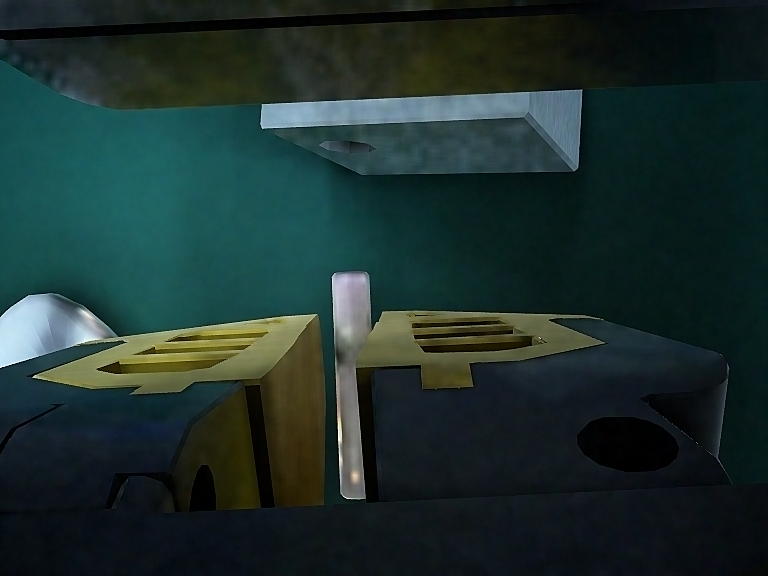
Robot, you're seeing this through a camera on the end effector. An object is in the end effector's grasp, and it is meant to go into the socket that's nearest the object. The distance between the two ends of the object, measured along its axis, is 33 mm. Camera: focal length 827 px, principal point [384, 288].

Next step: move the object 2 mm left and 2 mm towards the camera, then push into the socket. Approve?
Not yet. That move goes the wrong way. Swing the object's back end 6.1° left, pivoting on its leading end. Move the object 2 mm left and 2 mm away from the camera. Then push it straight in.
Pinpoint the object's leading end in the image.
[350, 272]
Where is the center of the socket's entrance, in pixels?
[347, 147]
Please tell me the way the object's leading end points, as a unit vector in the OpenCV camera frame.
[-0.04, -1.00, 0.06]
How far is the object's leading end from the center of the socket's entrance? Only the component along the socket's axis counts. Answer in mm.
19 mm
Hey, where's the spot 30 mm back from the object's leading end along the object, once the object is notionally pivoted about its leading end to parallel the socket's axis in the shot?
[337, 475]
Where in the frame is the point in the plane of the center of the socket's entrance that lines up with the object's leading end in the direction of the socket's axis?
[358, 145]
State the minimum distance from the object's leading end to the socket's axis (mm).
2 mm
